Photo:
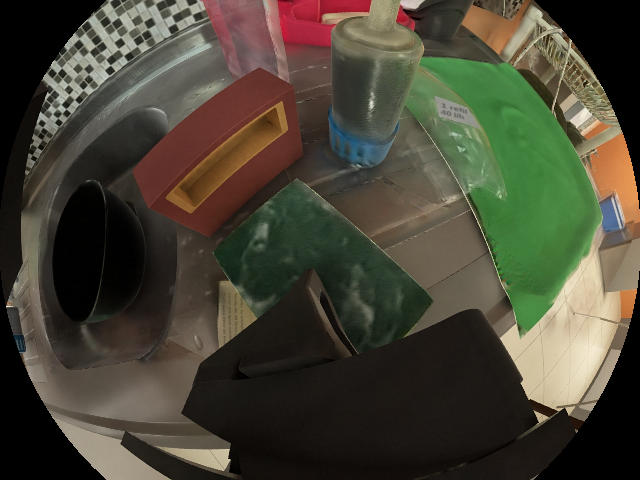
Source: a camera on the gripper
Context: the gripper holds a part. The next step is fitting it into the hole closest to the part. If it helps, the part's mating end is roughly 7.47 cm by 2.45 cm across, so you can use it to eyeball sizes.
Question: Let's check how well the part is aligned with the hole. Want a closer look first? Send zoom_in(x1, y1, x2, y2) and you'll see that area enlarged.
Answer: zoom_in(50, 0, 400, 350)
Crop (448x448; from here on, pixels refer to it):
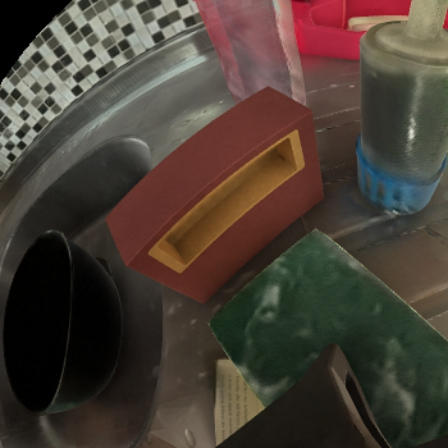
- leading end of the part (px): [268, 282]
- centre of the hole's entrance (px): [231, 201]
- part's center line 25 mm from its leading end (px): [295, 313]
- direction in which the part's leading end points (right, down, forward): [-0.67, -0.65, 0.36]
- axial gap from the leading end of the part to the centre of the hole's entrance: 29.1 mm
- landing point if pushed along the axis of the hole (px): [237, 248]
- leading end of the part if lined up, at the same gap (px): [267, 239]

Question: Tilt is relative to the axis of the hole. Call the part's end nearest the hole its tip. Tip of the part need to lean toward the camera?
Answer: Yes

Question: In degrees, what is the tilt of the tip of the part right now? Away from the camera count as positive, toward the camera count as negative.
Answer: +13°

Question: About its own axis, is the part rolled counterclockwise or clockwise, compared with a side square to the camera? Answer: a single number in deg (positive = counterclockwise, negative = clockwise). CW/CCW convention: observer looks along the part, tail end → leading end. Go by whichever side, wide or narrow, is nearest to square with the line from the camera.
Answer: -1

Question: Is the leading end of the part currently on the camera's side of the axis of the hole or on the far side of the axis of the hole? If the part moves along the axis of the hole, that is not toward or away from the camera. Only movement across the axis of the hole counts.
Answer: far side

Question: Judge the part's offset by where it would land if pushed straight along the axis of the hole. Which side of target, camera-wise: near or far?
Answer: Far.

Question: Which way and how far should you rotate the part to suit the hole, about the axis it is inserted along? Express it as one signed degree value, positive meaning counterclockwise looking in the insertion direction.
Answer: +2°

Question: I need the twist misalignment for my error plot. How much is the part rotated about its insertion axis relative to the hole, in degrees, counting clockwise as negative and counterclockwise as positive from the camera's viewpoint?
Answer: -2°
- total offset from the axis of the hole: 37.5 mm
